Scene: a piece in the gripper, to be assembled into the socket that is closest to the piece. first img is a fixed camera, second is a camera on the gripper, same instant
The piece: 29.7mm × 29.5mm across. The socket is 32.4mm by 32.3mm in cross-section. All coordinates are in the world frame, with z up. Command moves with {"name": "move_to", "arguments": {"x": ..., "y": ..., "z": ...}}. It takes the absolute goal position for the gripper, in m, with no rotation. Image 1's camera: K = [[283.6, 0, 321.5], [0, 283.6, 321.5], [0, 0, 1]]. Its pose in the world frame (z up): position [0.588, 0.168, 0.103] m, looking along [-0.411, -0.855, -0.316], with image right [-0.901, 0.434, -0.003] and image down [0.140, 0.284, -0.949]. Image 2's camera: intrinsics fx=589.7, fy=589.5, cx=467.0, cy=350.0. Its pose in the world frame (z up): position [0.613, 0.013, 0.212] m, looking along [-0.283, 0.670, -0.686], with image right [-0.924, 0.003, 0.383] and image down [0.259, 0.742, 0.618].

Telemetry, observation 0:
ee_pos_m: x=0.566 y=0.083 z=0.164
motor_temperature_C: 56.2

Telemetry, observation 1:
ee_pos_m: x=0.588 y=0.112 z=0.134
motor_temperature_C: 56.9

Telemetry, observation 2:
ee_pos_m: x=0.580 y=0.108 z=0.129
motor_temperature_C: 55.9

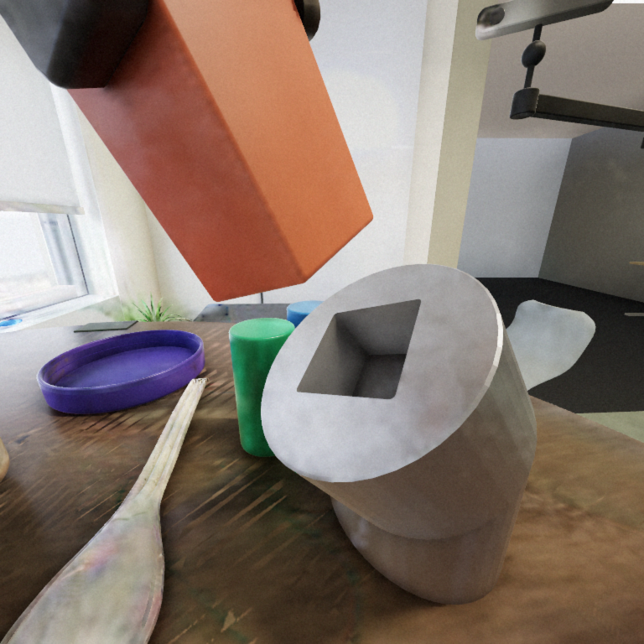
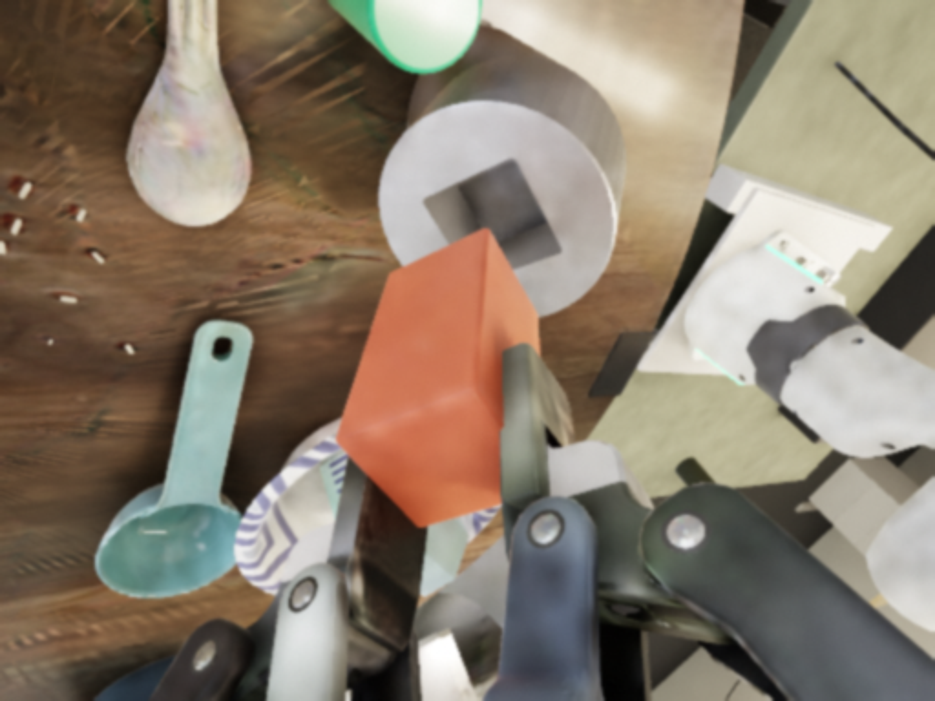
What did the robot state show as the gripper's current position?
x=0.580 y=0.108 z=0.129
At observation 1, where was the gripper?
x=0.588 y=0.112 z=0.134
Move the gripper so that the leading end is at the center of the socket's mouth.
{"name": "move_to", "arguments": {"x": 0.561, "y": 0.106, "z": 0.104}}
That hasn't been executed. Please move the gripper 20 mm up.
{"name": "move_to", "arguments": {"x": 0.580, "y": 0.108, "z": 0.149}}
